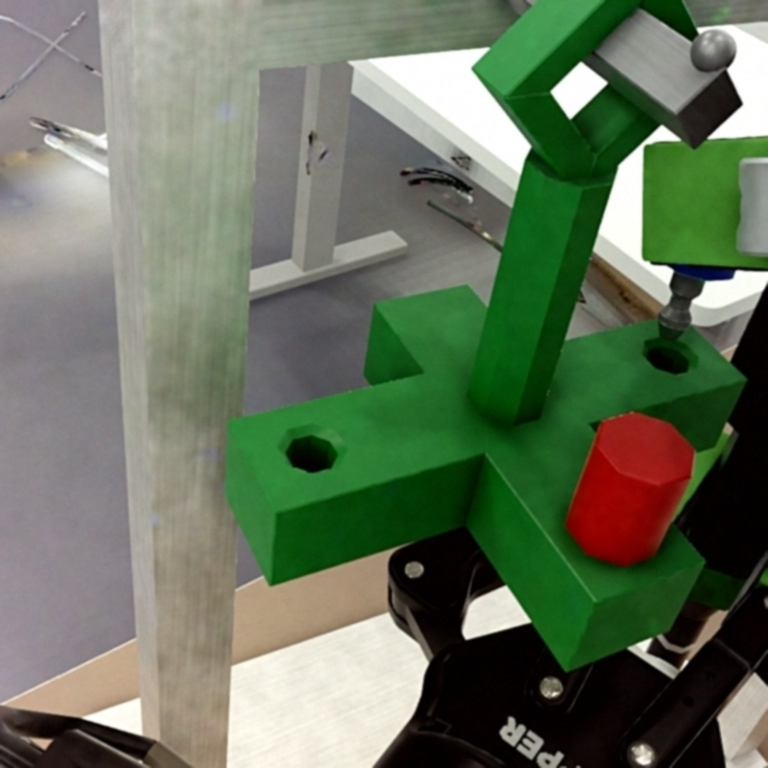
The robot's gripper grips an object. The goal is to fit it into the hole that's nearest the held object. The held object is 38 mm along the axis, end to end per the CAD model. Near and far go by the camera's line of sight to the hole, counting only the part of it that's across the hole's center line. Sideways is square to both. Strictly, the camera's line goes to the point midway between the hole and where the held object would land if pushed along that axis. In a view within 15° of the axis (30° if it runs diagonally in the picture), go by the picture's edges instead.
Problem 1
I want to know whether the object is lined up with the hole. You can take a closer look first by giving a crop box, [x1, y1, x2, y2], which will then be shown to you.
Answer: [560, 230, 730, 400]
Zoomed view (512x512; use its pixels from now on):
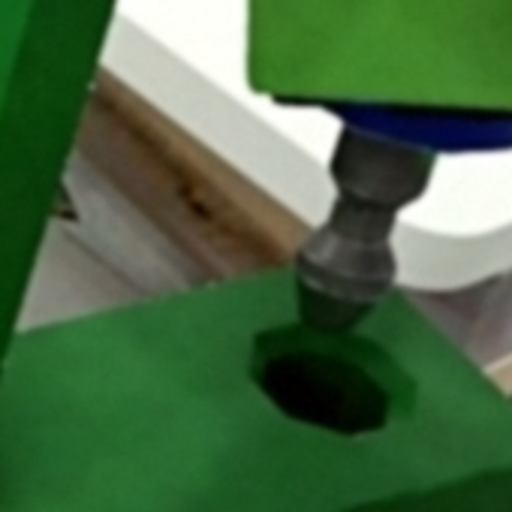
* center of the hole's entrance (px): [331, 377]
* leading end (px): [323, 326]
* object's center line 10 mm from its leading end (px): [368, 200]
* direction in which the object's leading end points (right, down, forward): [-0.19, 0.86, 0.47]
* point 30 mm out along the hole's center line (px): [473, 27]
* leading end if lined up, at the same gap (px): [343, 349]
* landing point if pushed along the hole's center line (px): [312, 354]
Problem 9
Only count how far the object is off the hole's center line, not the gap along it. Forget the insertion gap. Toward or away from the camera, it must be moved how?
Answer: Toward the camera
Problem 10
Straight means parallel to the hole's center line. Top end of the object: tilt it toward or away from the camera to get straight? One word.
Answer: toward
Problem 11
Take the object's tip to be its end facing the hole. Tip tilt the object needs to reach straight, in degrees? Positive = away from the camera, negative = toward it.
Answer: +13.1°
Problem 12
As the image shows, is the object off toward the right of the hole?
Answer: No
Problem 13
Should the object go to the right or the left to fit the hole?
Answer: It should go to the right.
